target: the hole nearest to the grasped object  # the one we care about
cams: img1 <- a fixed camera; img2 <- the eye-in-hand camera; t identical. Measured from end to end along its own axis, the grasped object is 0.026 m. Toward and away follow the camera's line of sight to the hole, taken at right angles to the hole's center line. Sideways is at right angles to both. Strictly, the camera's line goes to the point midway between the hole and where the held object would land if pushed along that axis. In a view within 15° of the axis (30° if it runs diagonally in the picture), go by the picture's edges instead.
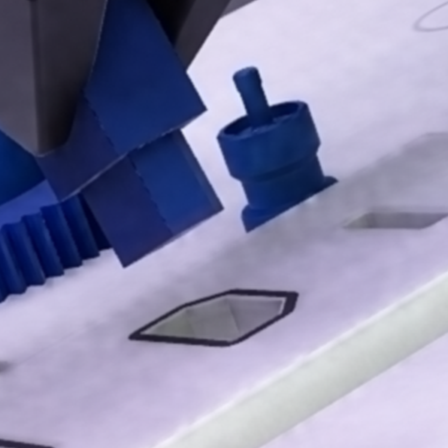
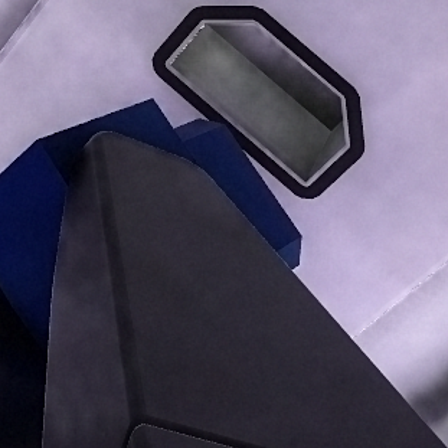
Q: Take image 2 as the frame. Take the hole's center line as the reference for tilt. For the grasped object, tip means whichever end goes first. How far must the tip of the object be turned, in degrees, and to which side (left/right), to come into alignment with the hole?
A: 17 degrees, left
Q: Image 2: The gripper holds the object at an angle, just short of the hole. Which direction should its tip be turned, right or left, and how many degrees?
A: Left, 17 degrees
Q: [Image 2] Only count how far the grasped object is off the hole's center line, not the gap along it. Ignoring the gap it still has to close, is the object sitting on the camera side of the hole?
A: No
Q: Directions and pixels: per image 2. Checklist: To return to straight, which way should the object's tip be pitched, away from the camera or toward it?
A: The tip should be pitched 4° toward the camera.
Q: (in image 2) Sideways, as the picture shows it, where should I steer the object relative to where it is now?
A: Further left
